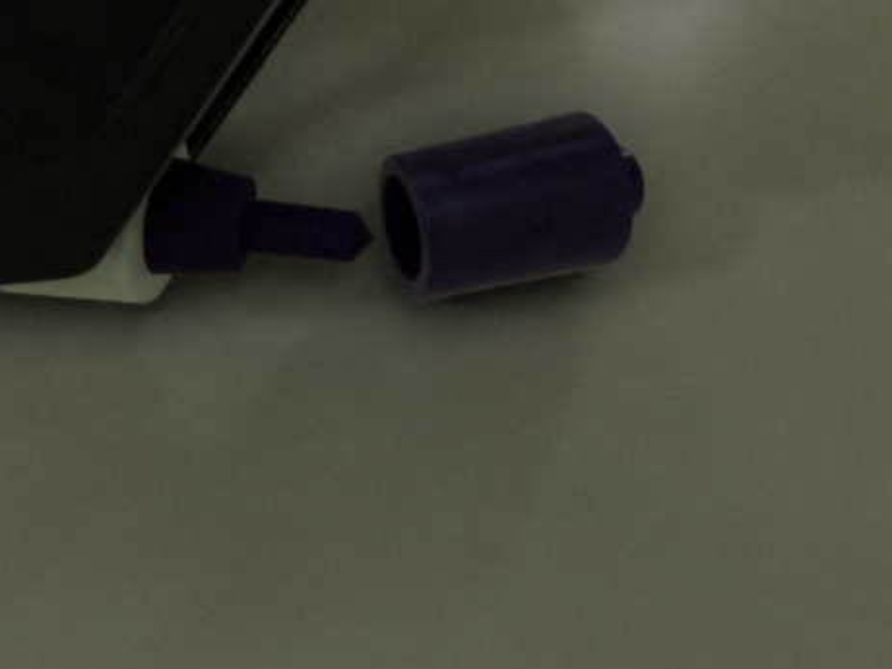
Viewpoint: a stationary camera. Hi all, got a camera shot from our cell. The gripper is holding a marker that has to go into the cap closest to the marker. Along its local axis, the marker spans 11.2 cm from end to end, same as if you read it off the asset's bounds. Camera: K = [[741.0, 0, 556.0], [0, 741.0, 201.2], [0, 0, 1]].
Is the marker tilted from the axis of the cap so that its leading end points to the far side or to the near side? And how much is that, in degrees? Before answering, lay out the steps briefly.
If it were straight, the marker would be seen about 75° from end-on
It's seen about 92° from end-on
Its back end leans 92 - 75 = 17° to the far side, so its leading end points to the near side
=> Near side, 17°
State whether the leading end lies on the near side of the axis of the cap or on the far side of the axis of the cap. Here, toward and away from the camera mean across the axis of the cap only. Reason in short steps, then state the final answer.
Leading end at [374, 239], cap at [401, 228]
Gap along the axis ≈ 3.5 mm
Pushed straight in, it lands at [409, 231]
Its miss has a component of 7.6 px to the near side
Scale that way ≈ 3.01 px/mm
Offset = 7.6 / 3.01 = 2.5 mm
=> Near side
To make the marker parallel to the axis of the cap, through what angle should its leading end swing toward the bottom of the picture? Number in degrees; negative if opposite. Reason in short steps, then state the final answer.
Leading end at [374, 239]
10 mm back along its center line: [267, 226]
If it were straight, that would be at [267, 262]
The difference has a component of 35.1 px toward the top of the picture
At about 10.78 px/mm, that's 35.1 / 10.78 = 3.3 mm
Its back end leans asin(3.3 / 10) = 19° that way, so its leading end points toward the bottom of the picture
=> -19
